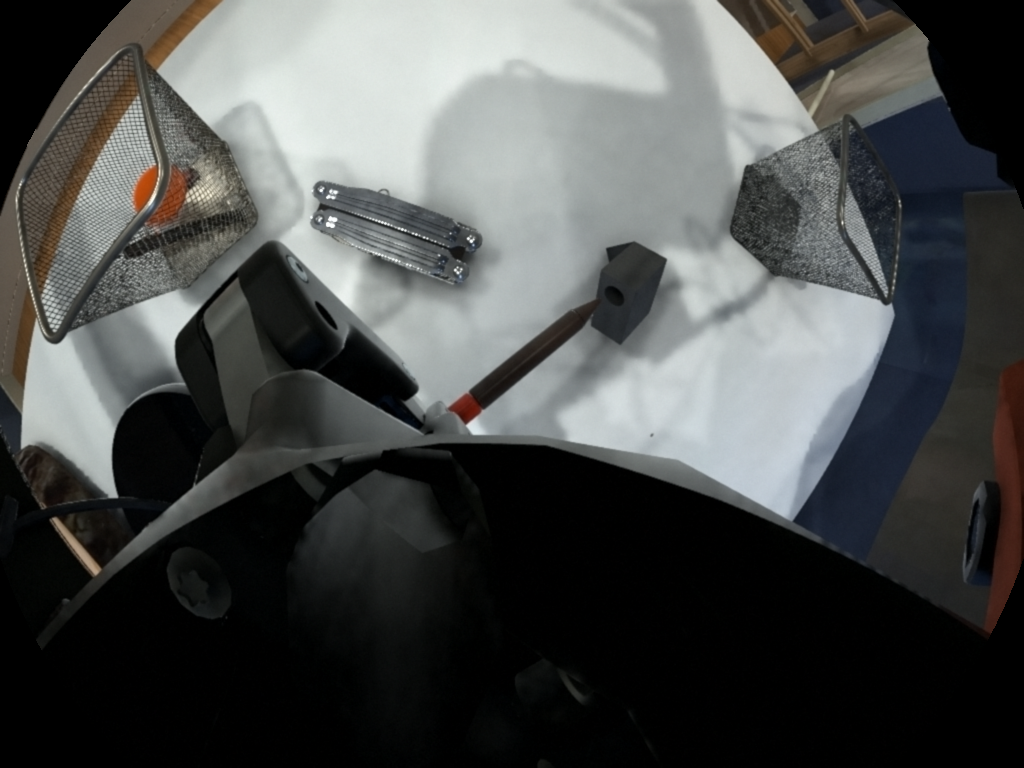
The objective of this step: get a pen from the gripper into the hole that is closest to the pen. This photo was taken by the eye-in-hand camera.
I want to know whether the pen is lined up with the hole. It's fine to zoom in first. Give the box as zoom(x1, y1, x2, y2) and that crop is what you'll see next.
zoom(530, 260, 640, 370)
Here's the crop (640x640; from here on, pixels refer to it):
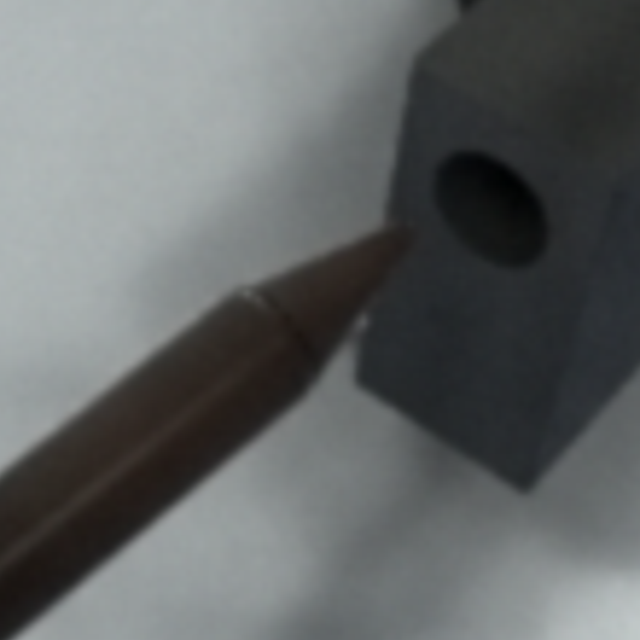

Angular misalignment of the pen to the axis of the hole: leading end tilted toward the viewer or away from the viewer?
Toward

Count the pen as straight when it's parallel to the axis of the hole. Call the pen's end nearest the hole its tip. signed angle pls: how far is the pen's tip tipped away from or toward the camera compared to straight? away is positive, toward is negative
-9°

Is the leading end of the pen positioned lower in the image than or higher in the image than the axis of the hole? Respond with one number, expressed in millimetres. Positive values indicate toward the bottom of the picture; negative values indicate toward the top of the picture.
-3.5

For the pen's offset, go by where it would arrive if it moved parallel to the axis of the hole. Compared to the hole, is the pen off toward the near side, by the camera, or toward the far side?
Toward the near side, 3.4 mm.

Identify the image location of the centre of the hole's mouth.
(490,209)

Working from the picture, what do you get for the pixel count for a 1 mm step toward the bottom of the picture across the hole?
11.9

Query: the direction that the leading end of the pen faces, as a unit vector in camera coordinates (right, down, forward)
[0.75, -0.62, 0.21]

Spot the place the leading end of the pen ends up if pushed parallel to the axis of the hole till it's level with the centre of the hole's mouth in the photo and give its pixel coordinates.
(481,160)
